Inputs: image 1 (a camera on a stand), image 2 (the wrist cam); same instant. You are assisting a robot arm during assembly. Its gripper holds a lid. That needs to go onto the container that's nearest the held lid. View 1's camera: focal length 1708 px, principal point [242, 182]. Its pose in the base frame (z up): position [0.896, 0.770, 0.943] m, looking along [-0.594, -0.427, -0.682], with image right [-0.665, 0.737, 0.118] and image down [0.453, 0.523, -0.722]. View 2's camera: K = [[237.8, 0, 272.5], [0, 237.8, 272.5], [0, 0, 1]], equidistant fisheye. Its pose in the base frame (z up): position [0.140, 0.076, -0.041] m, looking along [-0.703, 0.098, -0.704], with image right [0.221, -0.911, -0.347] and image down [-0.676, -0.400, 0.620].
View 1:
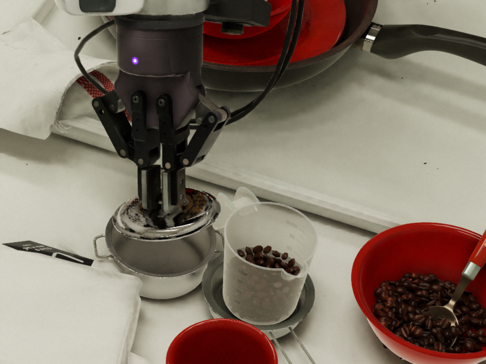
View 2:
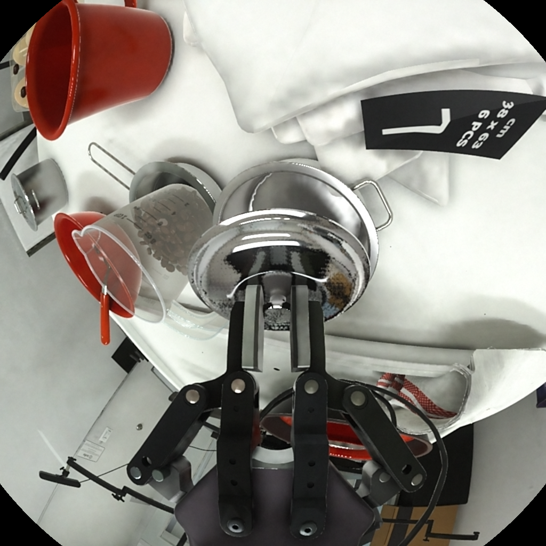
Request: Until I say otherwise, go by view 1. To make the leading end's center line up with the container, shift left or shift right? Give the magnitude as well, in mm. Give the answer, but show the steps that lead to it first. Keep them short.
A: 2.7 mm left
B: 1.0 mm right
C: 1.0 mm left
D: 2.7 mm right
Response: Leading end at [166, 214], container at [161, 237]
Gap along the axis ≈ 20.8 mm
Pushed straight on, it lands at [164, 230]
Its miss has a component of 3.0 px right
Scale that way ≈ 1.11 px/mm
Offset = 3.0 / 1.11 = 2.7 mm
=> A
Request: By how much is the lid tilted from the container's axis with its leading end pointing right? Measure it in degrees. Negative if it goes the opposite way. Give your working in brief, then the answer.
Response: Leading end at [166, 214]
10 mm back along its center line: [165, 204]
If it were straight, that would be at [167, 206]
The difference has a component of 2.5 px left
At about 1.13 px/mm, that's 2.5 / 1.13 = 2.2 mm
Its back end leans asin(2.2 / 10) = 13° that way, so its leading end points right
=> 13
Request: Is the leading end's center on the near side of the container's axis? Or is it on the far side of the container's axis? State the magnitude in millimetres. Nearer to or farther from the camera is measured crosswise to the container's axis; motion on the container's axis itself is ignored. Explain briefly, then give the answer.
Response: View 1: leading end at [166, 214], container at [161, 237]
View 2: leading end at [278, 285], container at [288, 249]
Let g be the gap along the axis, d the offset away from view 1's camera, and s the offset to the right in view 1
s ≈ 2.7 mm
In view 1 it looks 20.8 mm out along the axis: 0.7 g + 0.71 d = 20.8
In view 2 it looks 4.4 mm across the axis (right is positive): 0.72 d - 0.69 s = 4.4
Solving: g = 20.9 mm, d = 8.7 mm
=> 8.7 mm to the far side
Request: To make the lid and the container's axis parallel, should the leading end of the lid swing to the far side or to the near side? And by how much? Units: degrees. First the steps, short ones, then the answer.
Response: Leading end at [166, 214]
10 mm back along its center line: [165, 204]
If it were straight, that would be at [167, 206]
The difference has a component of 2.1 px to the far side
At about 0.78 px/mm, that's 2.1 / 0.78 = 2.7 mm
Its back end leans asin(2.7 / 10) = 16° that way, so its leading end points to the near side
=> 16 degrees to the far side
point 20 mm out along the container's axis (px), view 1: [162, 221]
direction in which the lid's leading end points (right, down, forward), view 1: [0.10, 0.88, 0.46]
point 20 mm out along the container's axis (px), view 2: [276, 271]
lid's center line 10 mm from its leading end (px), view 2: [278, 301]
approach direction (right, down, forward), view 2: [0.35, -0.62, 0.70]
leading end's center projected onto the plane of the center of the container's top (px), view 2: [289, 262]
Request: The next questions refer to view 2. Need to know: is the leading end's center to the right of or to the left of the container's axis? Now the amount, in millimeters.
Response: 4.2 mm right
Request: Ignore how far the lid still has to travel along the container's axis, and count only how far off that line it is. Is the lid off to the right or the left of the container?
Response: It's off to the right.
